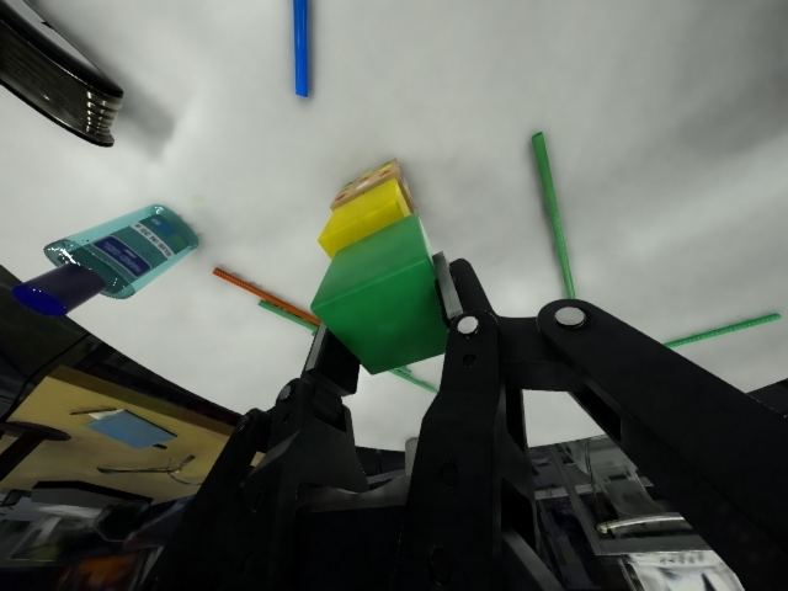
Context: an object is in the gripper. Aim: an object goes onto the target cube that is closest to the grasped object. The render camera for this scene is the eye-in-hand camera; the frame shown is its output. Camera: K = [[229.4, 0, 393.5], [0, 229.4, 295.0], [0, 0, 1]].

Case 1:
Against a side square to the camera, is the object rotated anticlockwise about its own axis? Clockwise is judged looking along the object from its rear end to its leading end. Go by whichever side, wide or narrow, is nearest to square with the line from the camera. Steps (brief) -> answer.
Across its leading end, its midline runs from [358, 283] to [433, 251]
Square to the camera, that would run from [352, 267] to [435, 268]
So it's rolled about 27° anticlockwise
Answer: Yes
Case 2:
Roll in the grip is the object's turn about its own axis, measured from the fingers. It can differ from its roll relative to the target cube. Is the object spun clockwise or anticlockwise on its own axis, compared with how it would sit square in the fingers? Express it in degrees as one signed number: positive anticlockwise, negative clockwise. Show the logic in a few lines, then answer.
Across its leading end, its midline runs from [358, 283] to [433, 251]
Square in the fingers, that would run from [360, 285] to [432, 248]
So it's rolled about 5° clockwise
Answer: -5
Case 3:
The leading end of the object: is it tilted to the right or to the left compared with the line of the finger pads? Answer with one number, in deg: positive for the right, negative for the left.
-2
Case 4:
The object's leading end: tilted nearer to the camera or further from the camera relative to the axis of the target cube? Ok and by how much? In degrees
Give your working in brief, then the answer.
Leading end at [394, 268]
50 mm back along its center line: [393, 329]
If it were straight, that would be at [395, 333]
The difference has a component of 3.9 px nearer to the camera
At about 1.66 px/mm, that's 3.9 / 1.66 = 2.3 mm
Its rear end leans asin(2.3 / 50) = 3° that way, so its leading end points further from the camera
Answer: Further, 3°
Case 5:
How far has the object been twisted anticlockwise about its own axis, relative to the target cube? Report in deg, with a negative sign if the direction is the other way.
0
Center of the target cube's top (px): [376, 258]
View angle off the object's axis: 29°
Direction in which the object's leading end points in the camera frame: [0.00, -0.59, 0.81]
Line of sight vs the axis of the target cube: 30°
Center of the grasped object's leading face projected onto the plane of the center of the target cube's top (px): [393, 263]
